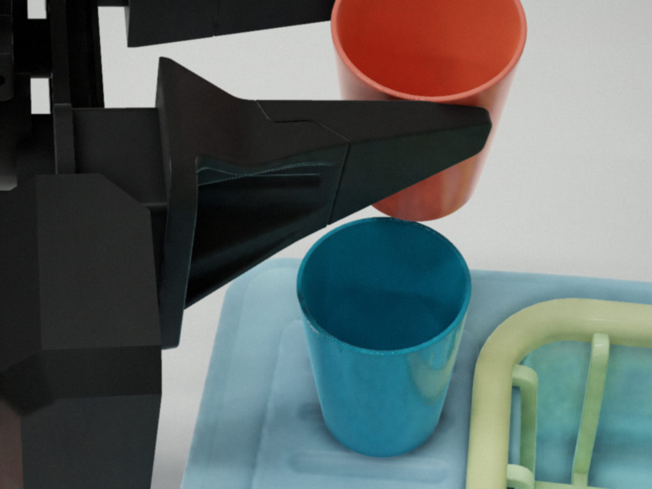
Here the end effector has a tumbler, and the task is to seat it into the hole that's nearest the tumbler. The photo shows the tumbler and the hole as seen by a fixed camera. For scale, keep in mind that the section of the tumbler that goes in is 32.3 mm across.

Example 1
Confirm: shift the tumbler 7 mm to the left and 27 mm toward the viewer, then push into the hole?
Not yet. Swing the tumbler's top 8° away from the viewer, pivoting on its lower end. Then make that move, and push it straight in.
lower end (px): [415, 169]
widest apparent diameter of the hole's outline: 164 px
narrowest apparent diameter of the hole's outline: 129 px
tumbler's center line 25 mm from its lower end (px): [421, 105]
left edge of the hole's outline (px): [301, 280]
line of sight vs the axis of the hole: 38°
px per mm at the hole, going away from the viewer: 3.4
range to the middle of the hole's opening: 34.0 cm
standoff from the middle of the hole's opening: 10 mm
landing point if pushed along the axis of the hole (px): [414, 197]
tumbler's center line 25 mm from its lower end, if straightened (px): [418, 93]
